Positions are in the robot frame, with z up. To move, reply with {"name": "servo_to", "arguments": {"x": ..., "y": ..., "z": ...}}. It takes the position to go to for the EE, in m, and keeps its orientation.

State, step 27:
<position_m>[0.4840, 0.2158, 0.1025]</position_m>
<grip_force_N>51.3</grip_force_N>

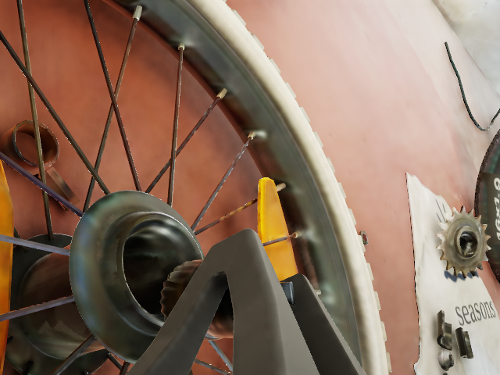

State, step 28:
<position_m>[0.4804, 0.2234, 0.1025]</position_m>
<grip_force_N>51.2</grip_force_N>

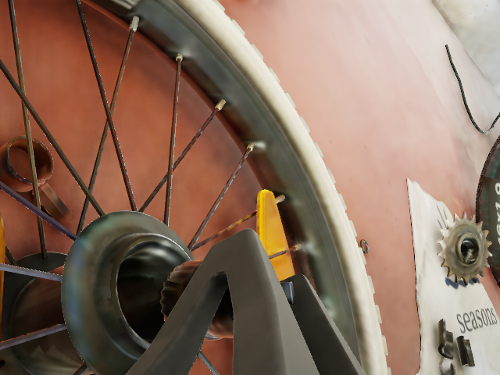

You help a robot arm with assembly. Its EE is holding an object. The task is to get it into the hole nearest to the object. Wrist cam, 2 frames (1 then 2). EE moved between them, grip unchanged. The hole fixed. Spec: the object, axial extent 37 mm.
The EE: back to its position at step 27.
{"name": "servo_to", "arguments": {"x": 0.4840, "y": 0.2158, "z": 0.1025}}
